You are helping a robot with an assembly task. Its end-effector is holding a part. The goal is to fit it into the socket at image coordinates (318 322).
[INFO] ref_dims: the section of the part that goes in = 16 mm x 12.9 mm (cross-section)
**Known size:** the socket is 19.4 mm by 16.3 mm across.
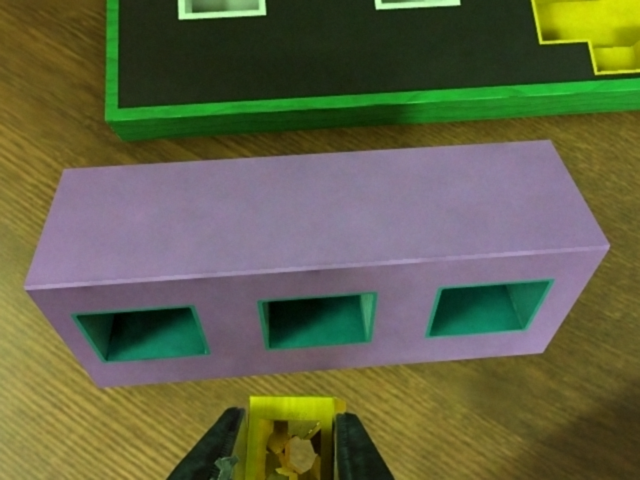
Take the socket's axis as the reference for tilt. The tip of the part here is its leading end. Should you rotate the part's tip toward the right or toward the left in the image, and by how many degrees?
Toward the left, 6.2°

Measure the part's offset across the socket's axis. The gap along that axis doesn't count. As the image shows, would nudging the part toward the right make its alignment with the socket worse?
No

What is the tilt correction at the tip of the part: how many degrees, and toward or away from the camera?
20.5° away from the camera

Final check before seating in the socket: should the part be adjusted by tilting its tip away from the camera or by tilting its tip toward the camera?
It should be adjusted by tilting its tip 20.5° away from the camera.

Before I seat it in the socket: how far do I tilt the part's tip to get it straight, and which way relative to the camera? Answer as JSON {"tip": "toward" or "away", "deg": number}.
{"tip": "away", "deg": 20.5}

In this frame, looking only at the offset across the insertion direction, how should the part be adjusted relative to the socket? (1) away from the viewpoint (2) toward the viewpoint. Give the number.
2
